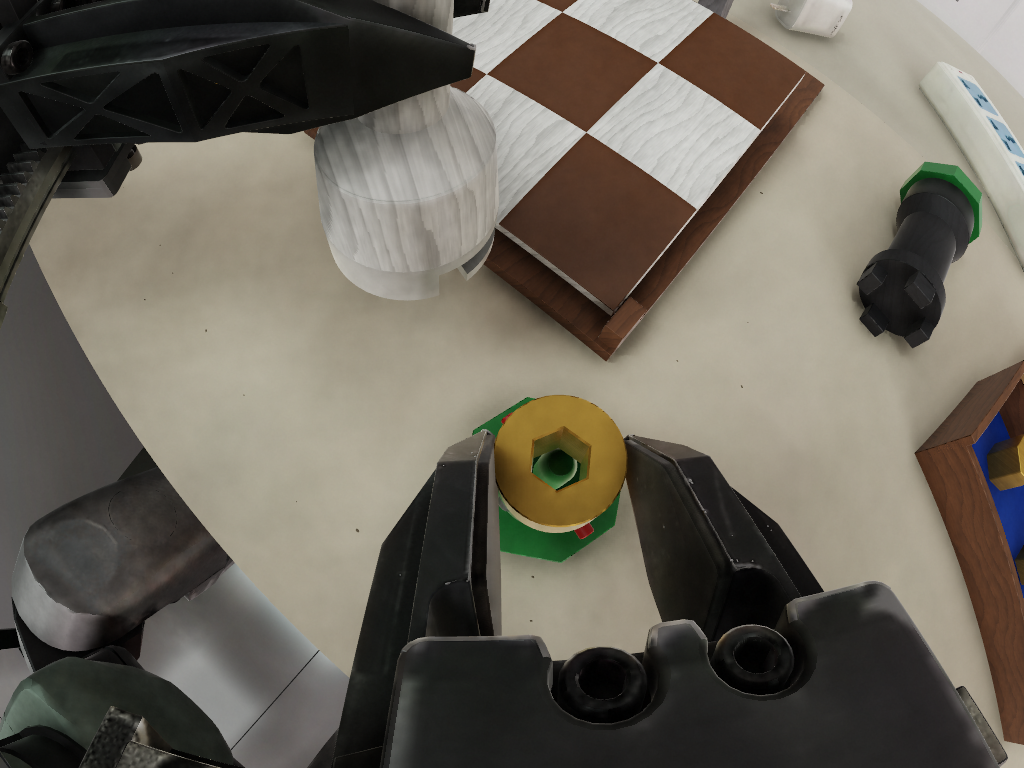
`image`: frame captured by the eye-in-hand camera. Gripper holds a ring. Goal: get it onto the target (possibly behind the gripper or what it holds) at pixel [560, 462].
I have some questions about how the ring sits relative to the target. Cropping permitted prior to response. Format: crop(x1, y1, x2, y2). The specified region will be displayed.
crop(480, 400, 660, 580)
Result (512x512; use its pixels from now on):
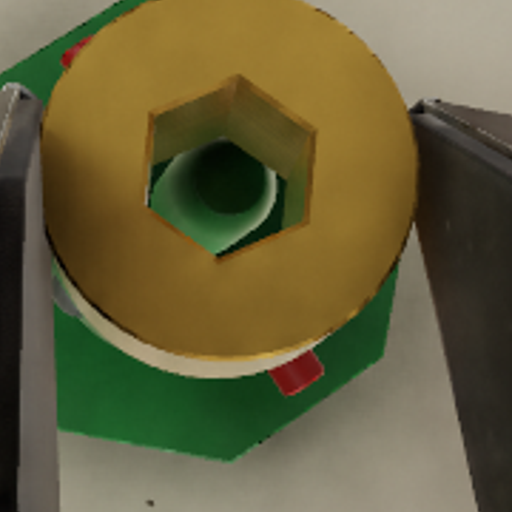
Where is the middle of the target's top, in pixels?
(228, 178)
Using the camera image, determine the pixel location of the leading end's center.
(215, 212)
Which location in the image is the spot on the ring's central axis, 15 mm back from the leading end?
(226, 173)
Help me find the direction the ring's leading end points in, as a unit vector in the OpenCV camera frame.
[0.03, 0.35, 0.94]
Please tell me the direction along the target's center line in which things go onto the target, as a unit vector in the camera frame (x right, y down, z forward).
[-0.07, 0.31, 0.95]
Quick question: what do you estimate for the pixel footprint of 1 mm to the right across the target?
12.3
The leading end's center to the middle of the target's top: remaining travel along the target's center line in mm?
Unclear when looking along the axis: roughly 0 to 11 mm. A side view would help.
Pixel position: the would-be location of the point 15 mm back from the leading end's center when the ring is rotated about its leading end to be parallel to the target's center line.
(248, 182)
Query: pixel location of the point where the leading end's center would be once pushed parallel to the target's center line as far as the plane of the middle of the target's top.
(210, 216)
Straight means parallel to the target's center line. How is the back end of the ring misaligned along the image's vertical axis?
Tilted up
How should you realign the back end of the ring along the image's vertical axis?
Tilt it down
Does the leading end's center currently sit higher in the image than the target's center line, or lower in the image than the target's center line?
Lower
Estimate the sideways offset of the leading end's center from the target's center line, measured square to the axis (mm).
3.4 mm
